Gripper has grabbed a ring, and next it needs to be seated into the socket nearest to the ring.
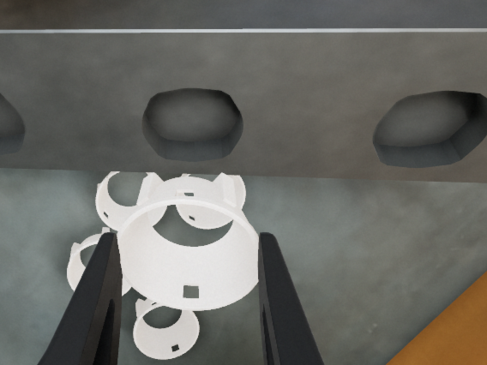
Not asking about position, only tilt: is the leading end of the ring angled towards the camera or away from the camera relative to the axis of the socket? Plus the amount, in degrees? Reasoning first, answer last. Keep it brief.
Leading end at (190, 214)
10 mm back along its center line: (188, 239)
If it were straight, that would be at (189, 244)
The difference has a component of 4.6 px towards the camera
At about 2.11 px/mm, that's 4.6 / 2.11 = 2.2 mm
Its tail end leans asin(2.2 / 10) = 13° that way, so its leading end points away from the camera
Answer: Away, 13°

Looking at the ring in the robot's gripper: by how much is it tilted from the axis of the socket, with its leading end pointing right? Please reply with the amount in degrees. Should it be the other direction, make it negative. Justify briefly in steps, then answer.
Leading end at (190, 214)
10 mm back along its center line: (188, 239)
If it were straight, that would be at (189, 244)
The difference has a component of 1.2 px left
At about 3.68 px/mm, that's 1.2 / 3.68 = 0.3 mm
Its tail end leans asin(0.3 / 10) = 2° that way, so its leading end points right
Answer: 2

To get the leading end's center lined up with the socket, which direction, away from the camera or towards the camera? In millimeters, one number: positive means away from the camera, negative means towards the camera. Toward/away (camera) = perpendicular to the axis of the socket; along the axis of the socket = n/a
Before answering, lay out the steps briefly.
Leading end at (190, 214), socket at (191, 127)
Gap along the axis ≈ 36.6 mm
Pushed straight in, it lands at (190, 127)
Its miss has a component of 0.5 px away from the camera
Scale that way ≈ 2.08 px/mm
Offset = 0.5 / 2.08 = 0.2 mm
Answer: -0.2
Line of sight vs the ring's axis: 41°
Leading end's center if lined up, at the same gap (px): (191, 214)
